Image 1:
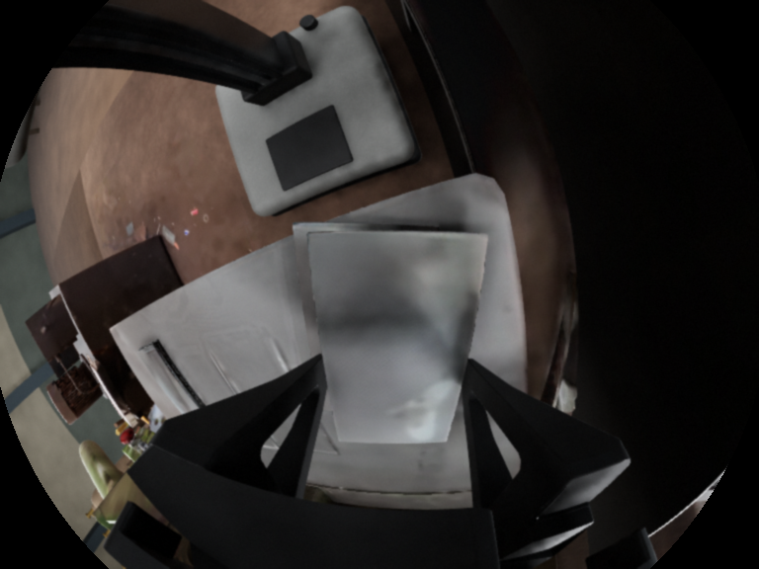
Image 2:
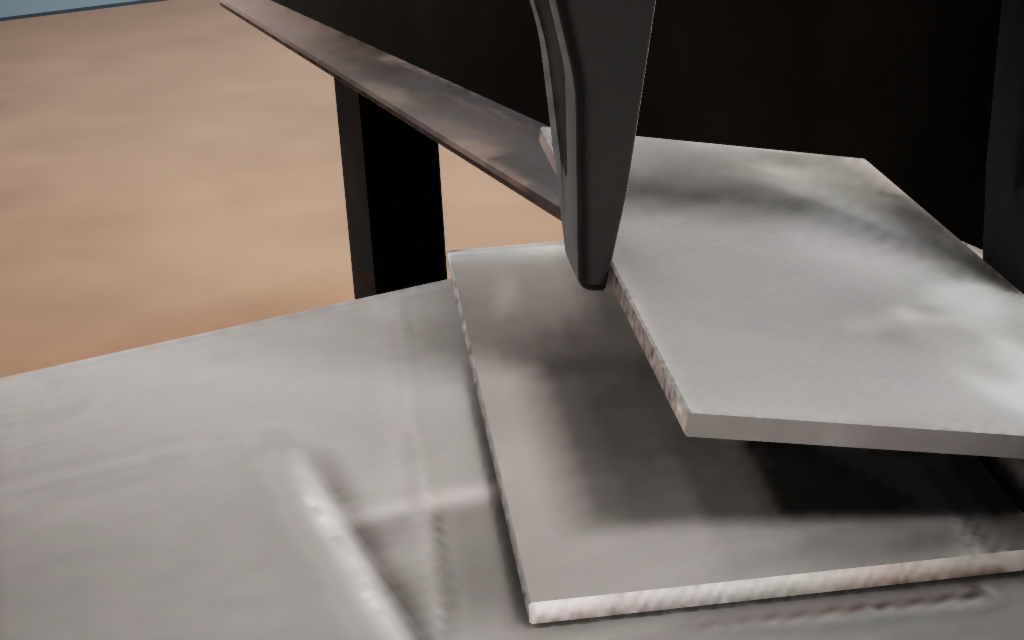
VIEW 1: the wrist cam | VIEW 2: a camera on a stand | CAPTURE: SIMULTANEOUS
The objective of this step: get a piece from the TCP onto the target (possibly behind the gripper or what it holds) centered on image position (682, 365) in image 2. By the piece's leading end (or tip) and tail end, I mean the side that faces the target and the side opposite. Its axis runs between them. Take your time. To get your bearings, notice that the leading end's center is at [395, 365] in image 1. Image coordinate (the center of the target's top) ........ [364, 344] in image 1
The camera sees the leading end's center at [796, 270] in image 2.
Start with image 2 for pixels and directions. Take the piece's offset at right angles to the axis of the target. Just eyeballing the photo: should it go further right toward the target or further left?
It should go further left.
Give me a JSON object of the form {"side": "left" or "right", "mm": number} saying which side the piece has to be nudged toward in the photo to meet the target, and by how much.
{"side": "left", "mm": 16.3}
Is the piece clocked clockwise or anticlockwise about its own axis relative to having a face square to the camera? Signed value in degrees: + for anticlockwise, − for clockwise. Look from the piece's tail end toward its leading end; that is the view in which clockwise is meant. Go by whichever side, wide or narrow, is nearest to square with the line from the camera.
21
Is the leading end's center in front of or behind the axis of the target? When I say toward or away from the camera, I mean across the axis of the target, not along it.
Behind
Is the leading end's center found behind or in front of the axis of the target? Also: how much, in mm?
Behind, 5.1 mm
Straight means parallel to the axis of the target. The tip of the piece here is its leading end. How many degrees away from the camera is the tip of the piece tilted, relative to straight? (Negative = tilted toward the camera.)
-3°
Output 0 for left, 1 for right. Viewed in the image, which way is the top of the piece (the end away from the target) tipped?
1
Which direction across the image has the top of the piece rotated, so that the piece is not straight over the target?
Right
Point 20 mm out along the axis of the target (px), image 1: [352, 372]
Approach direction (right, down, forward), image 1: [0.21, -0.40, 0.89]
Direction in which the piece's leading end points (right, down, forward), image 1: [0.03, -0.41, 0.91]
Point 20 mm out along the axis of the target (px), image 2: [682, 237]
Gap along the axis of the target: 13.1 mm
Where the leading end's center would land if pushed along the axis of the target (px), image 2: [794, 352]
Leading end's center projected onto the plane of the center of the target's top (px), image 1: [400, 347]
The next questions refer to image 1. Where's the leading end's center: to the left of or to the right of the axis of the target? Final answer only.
Right
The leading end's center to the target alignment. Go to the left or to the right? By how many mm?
Left, 16.3 mm
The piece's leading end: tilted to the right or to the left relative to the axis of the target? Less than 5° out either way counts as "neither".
Left
